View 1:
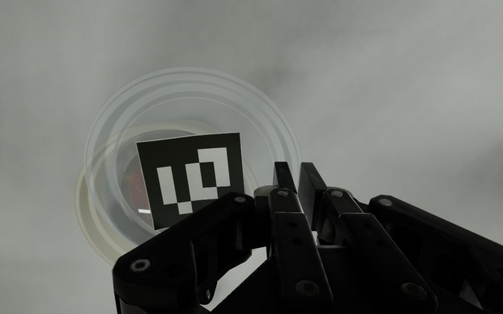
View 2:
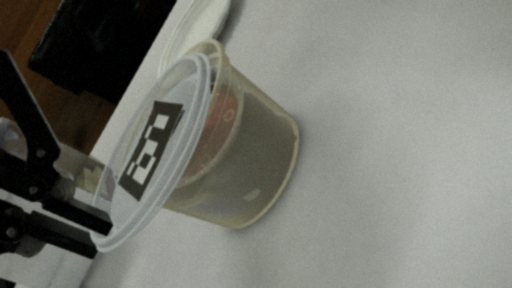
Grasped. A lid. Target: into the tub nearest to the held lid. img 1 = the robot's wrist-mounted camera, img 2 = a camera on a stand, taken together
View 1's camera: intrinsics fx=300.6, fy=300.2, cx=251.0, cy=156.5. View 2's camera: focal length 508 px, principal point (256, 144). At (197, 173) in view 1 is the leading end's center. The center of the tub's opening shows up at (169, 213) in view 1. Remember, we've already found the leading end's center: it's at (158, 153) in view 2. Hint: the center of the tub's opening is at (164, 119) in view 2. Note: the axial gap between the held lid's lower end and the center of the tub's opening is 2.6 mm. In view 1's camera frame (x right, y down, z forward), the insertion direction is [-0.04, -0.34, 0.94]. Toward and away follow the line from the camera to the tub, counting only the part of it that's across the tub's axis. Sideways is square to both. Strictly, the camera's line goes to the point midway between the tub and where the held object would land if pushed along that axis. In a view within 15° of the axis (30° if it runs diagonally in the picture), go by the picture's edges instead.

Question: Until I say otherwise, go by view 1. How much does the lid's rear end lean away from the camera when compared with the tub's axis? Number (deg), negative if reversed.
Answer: 1
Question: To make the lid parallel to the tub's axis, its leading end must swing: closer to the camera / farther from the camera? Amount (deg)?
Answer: 1° farther
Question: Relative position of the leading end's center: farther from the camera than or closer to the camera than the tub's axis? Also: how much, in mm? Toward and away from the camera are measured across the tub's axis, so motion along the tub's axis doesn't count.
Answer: 32.8 mm closer
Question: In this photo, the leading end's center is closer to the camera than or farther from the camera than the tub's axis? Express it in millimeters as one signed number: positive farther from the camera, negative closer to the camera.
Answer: -32.8
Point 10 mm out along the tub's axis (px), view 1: (166, 222)
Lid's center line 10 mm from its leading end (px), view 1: (194, 180)
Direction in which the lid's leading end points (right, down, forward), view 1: [-0.04, -0.36, 0.93]
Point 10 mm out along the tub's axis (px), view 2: (150, 111)
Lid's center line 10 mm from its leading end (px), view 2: (142, 145)
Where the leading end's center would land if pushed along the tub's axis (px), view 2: (162, 155)
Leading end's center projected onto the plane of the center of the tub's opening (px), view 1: (197, 171)
